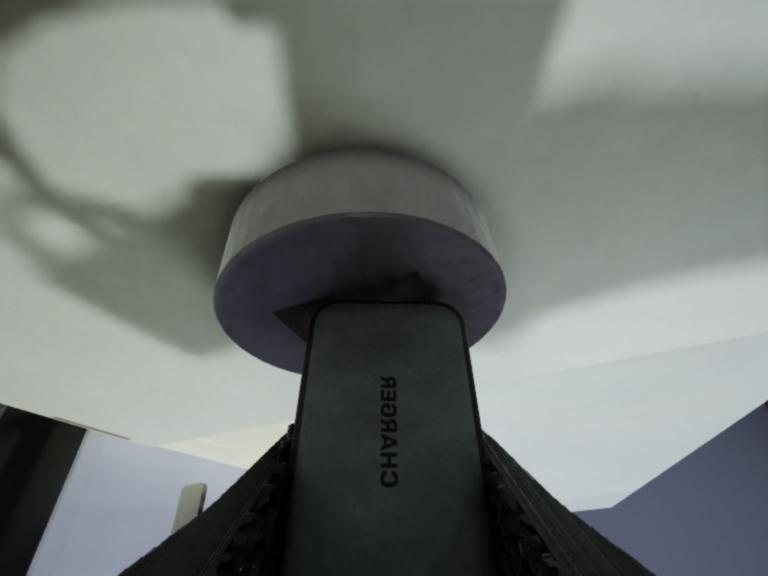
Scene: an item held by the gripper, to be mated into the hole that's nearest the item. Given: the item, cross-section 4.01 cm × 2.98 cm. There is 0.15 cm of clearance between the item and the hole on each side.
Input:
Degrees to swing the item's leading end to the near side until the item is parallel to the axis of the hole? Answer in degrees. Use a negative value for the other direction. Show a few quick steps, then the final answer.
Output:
Leading end at x=385, y=327
50 mm back along its center line: x=386, y=527
If it were straight, that would be at x=402, y=526
The difference has a component of 0.1 px to the far side
At about 0.47 px/mm, that's 0.1 / 0.47 = 0.2 mm
Its rear end leans asin(0.2 / 50) = 0° that way
Answer: 0
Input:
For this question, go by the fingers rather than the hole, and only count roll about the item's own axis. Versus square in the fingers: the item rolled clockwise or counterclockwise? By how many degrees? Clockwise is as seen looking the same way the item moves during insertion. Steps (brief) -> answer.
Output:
Across its leading end, its midline runs from x=329, y=326 to x=442, y=328
Square in the fingers, that would run from x=329, y=327 to x=442, y=327
So it's rolled about 2° clockwise
Answer: Clockwise, 2°
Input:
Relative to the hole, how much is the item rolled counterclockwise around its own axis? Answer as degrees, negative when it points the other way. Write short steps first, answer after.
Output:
Across its leading end, its midline runs from x=329, y=326 to x=442, y=328
Matched to the hole, that would run from x=334, y=337 to x=441, y=316
So it's rolled about 22° clockwise
Answer: -22
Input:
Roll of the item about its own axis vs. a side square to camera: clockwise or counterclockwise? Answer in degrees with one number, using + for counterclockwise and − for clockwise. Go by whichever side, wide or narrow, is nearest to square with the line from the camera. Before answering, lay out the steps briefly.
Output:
Across its leading end, its midline runs from x=329, y=326 to x=442, y=328
Square to the camera, that would run from x=329, y=327 to x=442, y=327
So it's rolled about 2° clockwise
Answer: -2
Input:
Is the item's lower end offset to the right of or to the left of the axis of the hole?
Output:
Right
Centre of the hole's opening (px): x=364, y=322
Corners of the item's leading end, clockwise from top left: x=324, y=297, x=450, y=299, x=435, y=351, x=333, y=350
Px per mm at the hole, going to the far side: 1.8
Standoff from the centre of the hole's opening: 2.5 mm
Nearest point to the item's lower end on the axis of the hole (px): x=364, y=329
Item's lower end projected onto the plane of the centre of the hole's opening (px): x=385, y=320
